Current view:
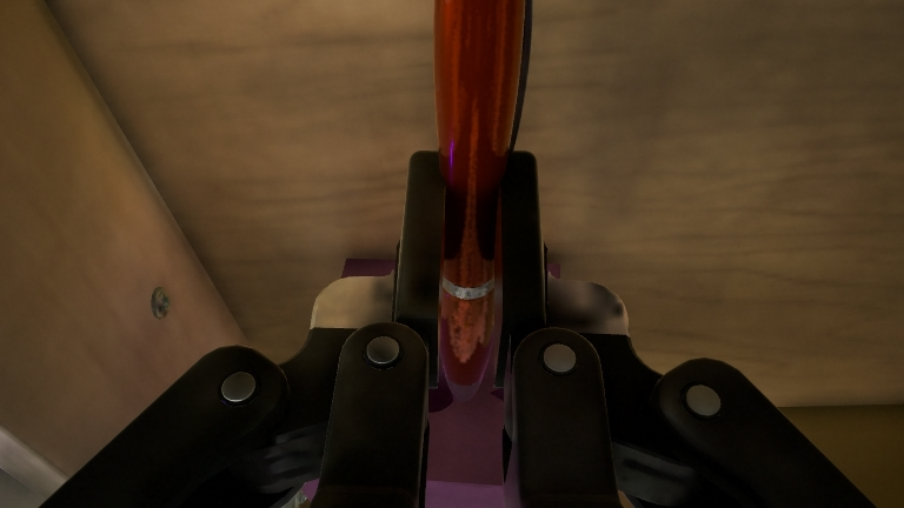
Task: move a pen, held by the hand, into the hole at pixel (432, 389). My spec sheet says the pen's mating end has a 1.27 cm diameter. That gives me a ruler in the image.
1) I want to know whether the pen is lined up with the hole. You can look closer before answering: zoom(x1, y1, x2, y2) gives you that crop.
zoom(390, 280, 590, 480)
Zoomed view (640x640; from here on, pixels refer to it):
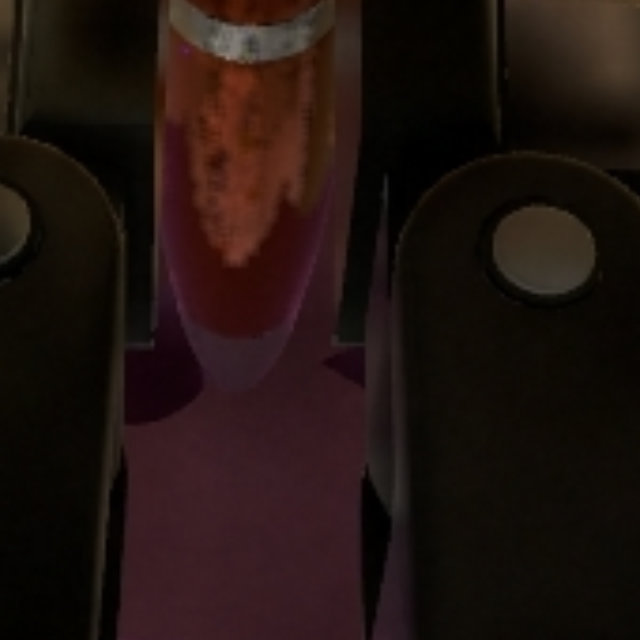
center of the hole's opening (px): [136, 352]
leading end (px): [235, 372]
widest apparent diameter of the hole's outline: 160 px
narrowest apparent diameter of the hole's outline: 139 px
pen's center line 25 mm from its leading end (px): [242, 214]
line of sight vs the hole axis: 29°
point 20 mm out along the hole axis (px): [105, 229]
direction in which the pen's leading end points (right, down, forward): [-0.01, 0.62, 0.78]
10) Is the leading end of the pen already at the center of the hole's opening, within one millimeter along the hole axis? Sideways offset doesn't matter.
no
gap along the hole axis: 5 mm
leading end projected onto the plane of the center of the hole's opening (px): [240, 401]
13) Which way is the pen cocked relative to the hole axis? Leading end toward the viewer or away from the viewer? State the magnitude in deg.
2° away
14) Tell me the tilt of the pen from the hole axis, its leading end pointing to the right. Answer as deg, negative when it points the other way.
-6
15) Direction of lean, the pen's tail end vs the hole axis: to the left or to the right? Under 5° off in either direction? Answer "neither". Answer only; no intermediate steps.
right
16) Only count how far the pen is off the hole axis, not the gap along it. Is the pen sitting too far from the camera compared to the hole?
No
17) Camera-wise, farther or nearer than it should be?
Nearer
